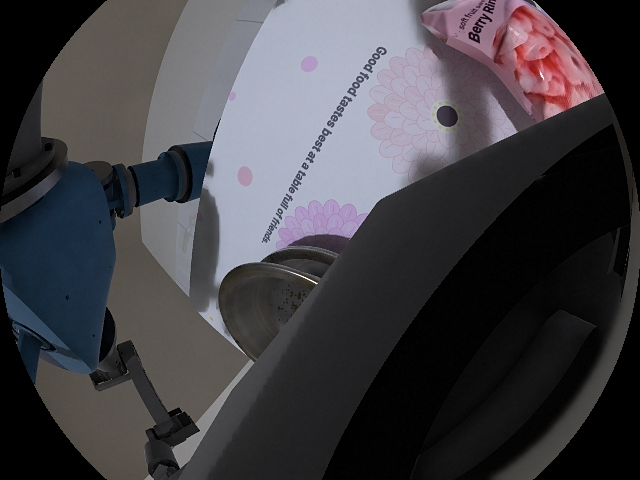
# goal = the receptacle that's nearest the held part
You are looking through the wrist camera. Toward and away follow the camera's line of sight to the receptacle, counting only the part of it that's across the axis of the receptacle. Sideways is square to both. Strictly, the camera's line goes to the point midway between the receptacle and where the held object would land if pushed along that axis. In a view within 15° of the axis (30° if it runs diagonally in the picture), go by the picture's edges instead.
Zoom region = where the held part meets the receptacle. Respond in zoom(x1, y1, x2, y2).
zoom(190, 170, 460, 440)
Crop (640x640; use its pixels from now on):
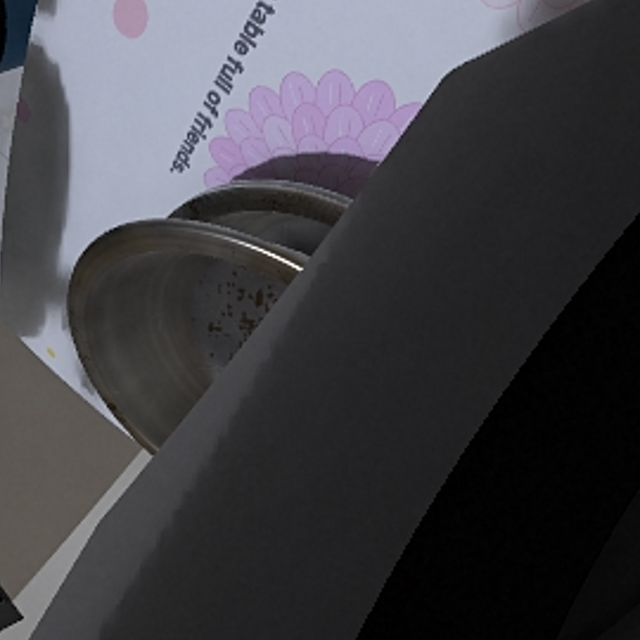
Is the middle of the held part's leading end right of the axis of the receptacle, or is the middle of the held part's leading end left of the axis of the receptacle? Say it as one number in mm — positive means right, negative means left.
-7.0
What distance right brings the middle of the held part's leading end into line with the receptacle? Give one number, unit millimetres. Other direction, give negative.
7.0
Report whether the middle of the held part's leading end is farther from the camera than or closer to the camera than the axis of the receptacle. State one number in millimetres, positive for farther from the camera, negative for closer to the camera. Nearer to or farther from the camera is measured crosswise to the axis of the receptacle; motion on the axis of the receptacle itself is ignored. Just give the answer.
-7.5
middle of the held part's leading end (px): x=286, y=341
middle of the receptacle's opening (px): x=294, y=355
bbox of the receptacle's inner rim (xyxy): [158, 210, 457, 458]
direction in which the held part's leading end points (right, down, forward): [0.38, -0.38, 0.85]
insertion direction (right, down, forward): [0.38, -0.38, 0.84]
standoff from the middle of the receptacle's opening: 1.3 mm
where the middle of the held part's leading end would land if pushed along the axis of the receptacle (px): x=287, y=339
